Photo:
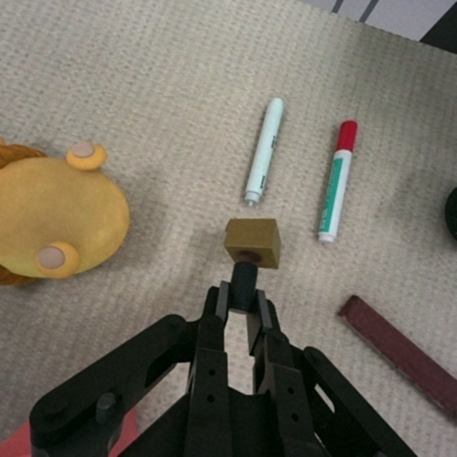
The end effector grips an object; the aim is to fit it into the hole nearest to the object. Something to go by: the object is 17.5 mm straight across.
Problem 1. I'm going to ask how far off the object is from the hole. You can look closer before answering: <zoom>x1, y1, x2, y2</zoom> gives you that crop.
<zoom>180, 240, 280, 340</zoom>
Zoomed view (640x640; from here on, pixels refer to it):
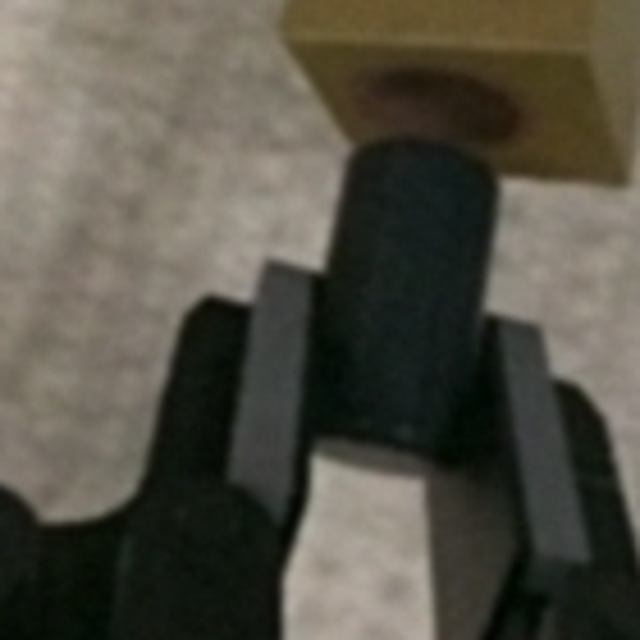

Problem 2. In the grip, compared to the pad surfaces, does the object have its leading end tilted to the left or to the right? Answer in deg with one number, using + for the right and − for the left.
0

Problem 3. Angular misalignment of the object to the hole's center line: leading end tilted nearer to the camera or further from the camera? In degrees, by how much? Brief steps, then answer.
If it were straight, the object would be seen about 68° from end-on
It's seen about 68° from end-on
Its back end leans 68 - 68 = 0°
Final answer: 0°

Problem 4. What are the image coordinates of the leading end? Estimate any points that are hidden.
[424, 165]

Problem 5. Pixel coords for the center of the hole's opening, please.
[440, 107]

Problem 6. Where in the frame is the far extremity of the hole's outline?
[434, 139]

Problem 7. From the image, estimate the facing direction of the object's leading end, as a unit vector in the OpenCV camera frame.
[0.20, -0.85, 0.50]

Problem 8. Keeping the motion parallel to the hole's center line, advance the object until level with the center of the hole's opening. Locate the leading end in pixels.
[436, 102]

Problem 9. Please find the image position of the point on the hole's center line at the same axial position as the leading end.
[429, 170]
